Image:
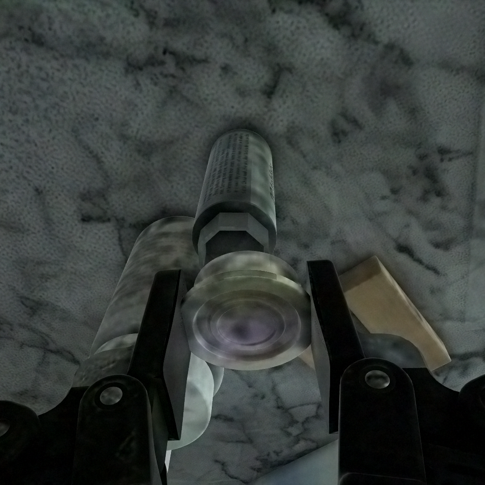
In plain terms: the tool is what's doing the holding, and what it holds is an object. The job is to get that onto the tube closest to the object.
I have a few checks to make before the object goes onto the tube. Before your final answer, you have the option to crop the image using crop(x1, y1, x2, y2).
crop(80, 140, 310, 370)
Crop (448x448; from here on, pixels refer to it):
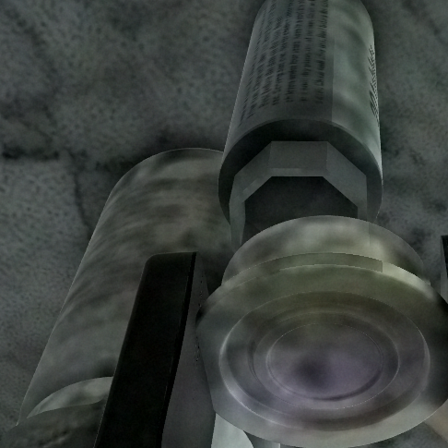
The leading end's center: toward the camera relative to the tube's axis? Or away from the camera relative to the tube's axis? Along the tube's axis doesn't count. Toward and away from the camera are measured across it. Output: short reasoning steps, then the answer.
Leading end at [325, 293], tube at [298, 228]
Gap along the axis ≈ 24.5 mm
Pushed straight on, it lands at [328, 200]
Its miss has a component of 29.0 px toward the camera
Scale that way ≈ 5.3 px/mm
Offset = 29.0 / 5.3 = 5.5 mm
Final answer: toward
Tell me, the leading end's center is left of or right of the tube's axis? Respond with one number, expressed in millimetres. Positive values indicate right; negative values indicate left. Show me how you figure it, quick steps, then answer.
Leading end at [325, 293], tube at [298, 228]
Gap along the axis ≈ 24.5 mm
Pushed straight on, it lands at [328, 200]
Its miss has a component of 28.7 px right
Scale that way ≈ 6.23 px/mm
Offset = 28.7 / 6.23 = 4.6 mm
Final answer: 4.6
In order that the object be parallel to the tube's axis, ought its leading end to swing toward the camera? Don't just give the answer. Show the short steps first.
If it were straight, the object would be seen about 37° from end-on
It's seen about 45° from end-on
Its tail end leans 45 - 37 = 8° away from the camera, so its leading end points toward the camera
Final answer: no
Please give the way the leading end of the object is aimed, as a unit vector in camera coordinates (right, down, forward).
[0.01, -0.64, 0.77]
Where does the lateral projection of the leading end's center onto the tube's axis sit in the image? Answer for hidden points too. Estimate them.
[290, 322]
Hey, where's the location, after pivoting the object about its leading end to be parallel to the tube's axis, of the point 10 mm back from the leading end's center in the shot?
[324, 340]
